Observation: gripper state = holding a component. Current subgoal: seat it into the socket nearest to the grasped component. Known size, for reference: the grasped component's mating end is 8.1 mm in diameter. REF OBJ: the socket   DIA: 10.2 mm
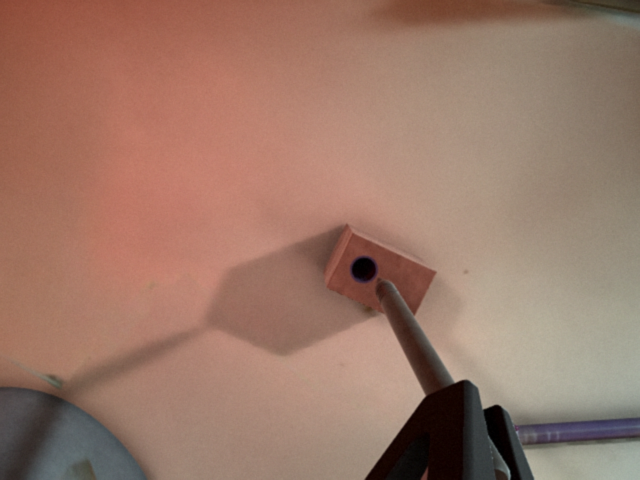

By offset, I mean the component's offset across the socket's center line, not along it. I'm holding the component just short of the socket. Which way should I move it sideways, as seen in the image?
Left.
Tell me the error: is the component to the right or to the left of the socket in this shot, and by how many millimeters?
To the right, 5.1 millimeters
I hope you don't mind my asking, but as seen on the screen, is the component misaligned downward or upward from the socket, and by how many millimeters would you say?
Downward, 2.2 mm
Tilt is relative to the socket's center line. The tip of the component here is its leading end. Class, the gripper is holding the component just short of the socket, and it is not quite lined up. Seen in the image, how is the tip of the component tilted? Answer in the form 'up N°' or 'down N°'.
up 4°
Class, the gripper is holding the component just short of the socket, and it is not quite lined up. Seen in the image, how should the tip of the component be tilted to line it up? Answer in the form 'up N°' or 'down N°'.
down 4°
